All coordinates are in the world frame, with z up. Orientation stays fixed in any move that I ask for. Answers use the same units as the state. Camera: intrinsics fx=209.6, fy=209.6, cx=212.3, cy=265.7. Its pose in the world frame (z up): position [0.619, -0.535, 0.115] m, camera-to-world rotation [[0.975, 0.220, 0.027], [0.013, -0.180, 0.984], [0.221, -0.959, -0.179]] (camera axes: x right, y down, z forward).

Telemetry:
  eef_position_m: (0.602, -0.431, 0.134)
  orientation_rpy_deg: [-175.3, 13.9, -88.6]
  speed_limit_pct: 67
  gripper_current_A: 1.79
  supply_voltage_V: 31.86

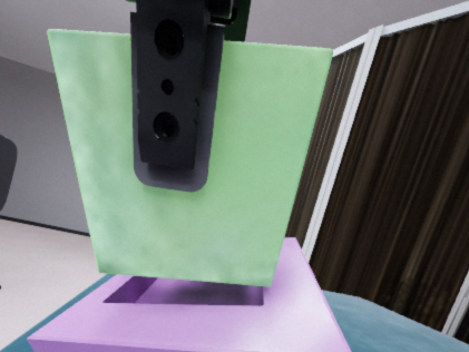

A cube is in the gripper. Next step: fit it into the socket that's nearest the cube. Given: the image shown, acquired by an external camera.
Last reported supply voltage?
31.86 V
